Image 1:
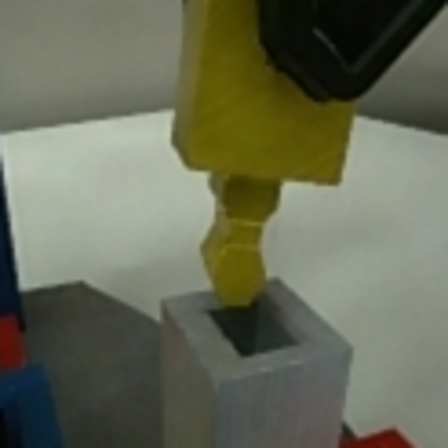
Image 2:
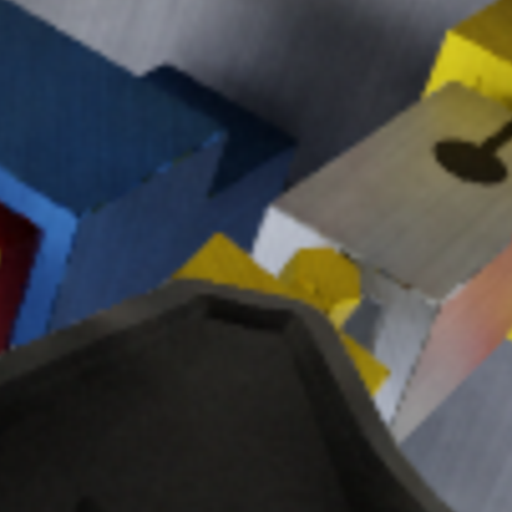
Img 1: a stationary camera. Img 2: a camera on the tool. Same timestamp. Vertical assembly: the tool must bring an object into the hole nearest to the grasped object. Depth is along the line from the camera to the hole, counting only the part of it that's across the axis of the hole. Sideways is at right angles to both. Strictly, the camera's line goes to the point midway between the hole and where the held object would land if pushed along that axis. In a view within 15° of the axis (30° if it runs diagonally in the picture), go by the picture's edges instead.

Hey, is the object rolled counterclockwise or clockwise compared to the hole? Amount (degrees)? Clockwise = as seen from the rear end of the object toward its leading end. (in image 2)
14° clockwise
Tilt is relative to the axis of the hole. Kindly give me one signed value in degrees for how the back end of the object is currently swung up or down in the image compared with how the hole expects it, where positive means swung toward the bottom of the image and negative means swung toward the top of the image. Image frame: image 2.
+6°
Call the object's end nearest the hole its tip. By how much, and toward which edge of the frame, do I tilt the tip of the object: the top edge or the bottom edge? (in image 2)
6° toward the bottom edge
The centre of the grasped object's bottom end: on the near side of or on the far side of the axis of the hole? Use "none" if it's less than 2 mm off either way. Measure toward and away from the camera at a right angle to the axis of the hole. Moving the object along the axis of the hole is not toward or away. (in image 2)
near side
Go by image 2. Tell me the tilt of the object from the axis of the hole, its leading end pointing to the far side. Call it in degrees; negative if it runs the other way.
8
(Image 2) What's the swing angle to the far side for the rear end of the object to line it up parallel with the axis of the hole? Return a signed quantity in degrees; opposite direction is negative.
8
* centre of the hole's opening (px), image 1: [251, 320]
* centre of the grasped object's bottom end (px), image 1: [226, 290]
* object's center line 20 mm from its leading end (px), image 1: [247, 159]
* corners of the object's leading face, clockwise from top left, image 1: [203, 274], [236, 277], [252, 307], [215, 305]
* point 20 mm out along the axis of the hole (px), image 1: [259, 191]
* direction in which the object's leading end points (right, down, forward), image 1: [-0.14, 0.95, 0.29]
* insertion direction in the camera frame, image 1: [-0.03, 0.90, 0.43]
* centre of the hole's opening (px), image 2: [320, 338]
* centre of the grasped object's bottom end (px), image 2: [312, 296]
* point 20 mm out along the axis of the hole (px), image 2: [215, 426]
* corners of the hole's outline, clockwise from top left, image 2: [299, 257], [384, 309], [341, 418], [259, 366]
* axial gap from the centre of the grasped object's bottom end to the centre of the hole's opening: 2.4 mm
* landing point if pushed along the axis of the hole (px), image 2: [324, 287]
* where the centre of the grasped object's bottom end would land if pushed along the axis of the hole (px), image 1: [226, 303]
